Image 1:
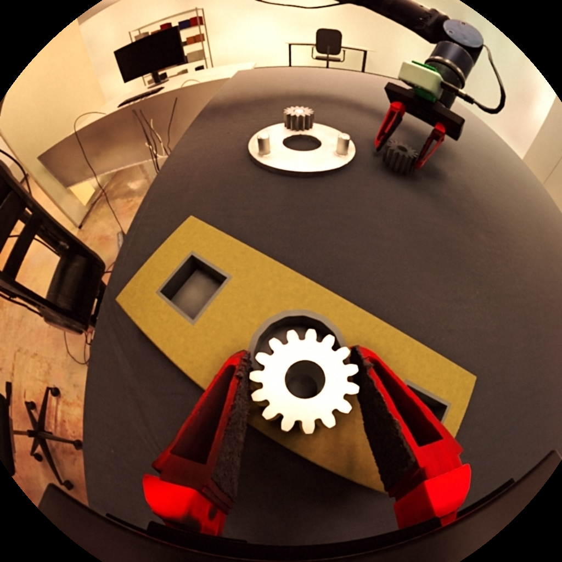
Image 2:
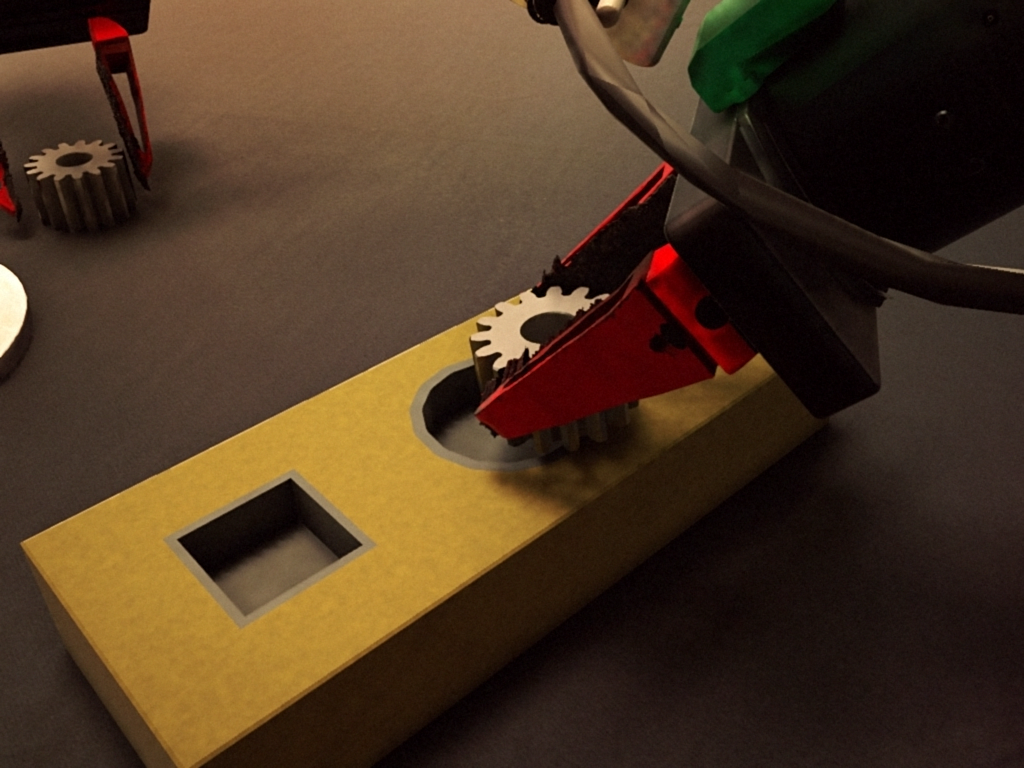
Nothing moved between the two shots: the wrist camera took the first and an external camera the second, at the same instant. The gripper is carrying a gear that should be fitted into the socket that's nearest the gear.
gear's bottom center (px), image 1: [301, 389]
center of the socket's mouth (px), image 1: [298, 357]
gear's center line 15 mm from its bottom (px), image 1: [303, 383]
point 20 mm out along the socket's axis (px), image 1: [300, 350]
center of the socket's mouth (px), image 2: [503, 408]
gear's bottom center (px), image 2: [561, 404]
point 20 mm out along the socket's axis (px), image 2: [502, 349]
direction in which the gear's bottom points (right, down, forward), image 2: [0.16, 0.81, 0.57]
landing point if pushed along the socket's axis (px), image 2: [561, 414]
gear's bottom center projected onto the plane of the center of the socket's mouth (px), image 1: [301, 389]

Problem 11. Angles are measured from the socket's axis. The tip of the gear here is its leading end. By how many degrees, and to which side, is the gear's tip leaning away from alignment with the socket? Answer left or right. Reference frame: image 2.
8 degrees, right

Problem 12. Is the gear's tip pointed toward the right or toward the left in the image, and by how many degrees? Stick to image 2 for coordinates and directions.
Toward the right, 8°

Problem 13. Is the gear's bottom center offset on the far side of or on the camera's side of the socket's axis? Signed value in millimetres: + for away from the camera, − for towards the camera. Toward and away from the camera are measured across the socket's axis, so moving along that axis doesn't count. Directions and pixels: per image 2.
-2.5

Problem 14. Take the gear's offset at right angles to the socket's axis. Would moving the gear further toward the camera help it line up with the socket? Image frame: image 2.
No

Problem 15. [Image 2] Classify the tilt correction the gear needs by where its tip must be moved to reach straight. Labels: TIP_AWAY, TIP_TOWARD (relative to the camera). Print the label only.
TIP_AWAY

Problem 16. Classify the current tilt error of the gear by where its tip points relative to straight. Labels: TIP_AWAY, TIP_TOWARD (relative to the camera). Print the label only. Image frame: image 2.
TIP_TOWARD

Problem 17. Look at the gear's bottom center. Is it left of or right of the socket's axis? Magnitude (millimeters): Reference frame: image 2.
16.1 mm right

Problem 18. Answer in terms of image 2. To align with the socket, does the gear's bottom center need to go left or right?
left
